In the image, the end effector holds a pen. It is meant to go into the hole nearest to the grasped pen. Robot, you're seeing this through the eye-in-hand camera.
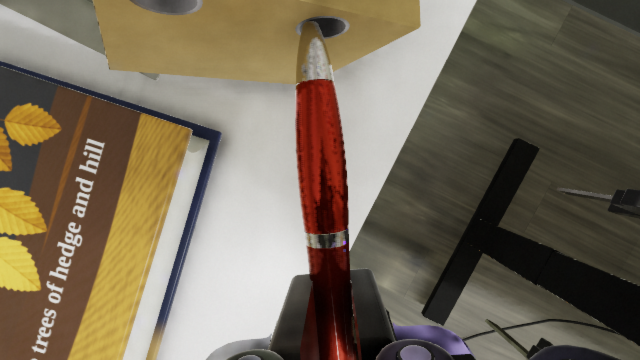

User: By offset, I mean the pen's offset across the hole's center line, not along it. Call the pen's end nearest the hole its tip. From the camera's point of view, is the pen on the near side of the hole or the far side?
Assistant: The near side.
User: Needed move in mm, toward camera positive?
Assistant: -4.7 mm
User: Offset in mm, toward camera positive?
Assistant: 4.7 mm
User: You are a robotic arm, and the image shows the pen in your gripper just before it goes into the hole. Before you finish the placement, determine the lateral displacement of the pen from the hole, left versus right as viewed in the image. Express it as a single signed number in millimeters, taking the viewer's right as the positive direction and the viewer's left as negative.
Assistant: -3.1 mm
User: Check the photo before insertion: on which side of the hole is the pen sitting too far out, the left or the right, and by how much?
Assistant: The left, 3.1 mm
